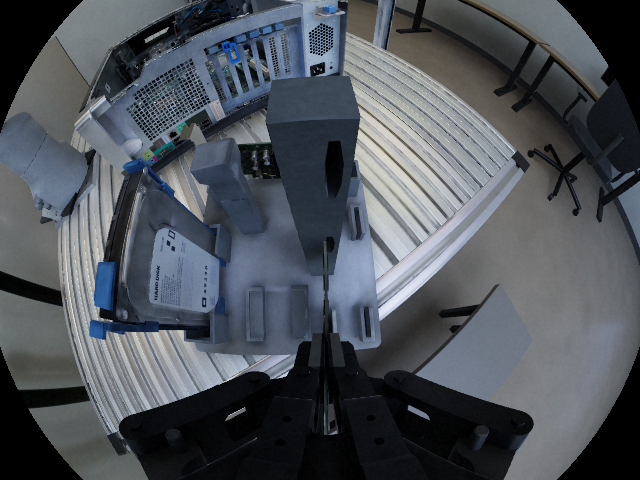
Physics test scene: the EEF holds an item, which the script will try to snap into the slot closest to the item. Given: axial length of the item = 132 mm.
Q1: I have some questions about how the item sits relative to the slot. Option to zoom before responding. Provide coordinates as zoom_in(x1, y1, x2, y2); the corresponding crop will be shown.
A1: zoom_in(160, 160, 430, 430)
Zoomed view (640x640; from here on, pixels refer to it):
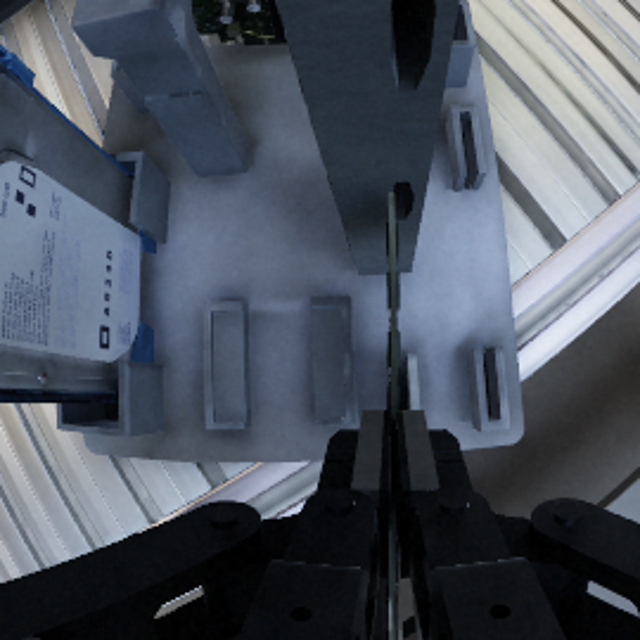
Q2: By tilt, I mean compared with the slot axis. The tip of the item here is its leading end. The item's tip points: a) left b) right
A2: b
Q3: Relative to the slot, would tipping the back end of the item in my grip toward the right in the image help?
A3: Yes
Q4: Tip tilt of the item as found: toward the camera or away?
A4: As found, the tip is tilted 1.9° toward the camera.
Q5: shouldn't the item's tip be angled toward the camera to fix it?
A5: no
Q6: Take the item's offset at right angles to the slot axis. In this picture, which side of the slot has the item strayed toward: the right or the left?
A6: It has strayed toward the left.
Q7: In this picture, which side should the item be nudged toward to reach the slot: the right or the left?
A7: It should be nudged toward the right.
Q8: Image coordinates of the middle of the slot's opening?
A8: (402, 202)
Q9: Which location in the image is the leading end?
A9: (391, 208)
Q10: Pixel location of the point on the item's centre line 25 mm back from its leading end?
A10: (391, 300)
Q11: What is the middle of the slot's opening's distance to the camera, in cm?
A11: 15.1 cm
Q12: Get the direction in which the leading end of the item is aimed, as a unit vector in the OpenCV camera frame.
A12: [0.00, -0.95, 0.30]
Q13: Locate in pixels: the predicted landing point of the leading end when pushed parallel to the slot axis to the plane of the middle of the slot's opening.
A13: (390, 201)
